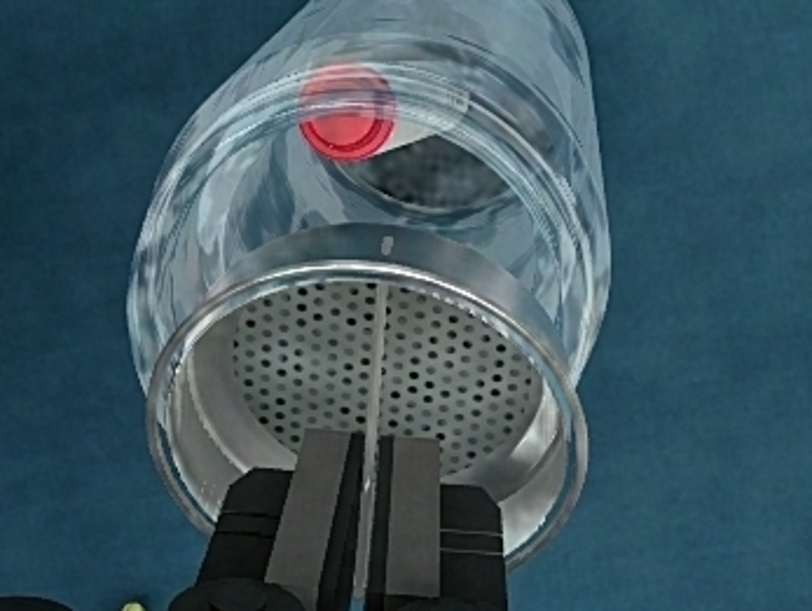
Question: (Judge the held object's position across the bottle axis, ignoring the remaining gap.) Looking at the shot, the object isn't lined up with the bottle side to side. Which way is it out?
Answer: Right

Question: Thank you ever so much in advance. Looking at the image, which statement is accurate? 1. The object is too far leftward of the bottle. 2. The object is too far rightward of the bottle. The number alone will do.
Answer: 2

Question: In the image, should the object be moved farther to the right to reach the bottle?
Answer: No

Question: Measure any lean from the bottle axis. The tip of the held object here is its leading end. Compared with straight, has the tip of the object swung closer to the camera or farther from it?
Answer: closer

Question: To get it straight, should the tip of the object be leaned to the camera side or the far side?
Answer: Lean it 20° to the far side.

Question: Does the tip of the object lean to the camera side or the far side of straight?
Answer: It leans to the camera side, by 20°.
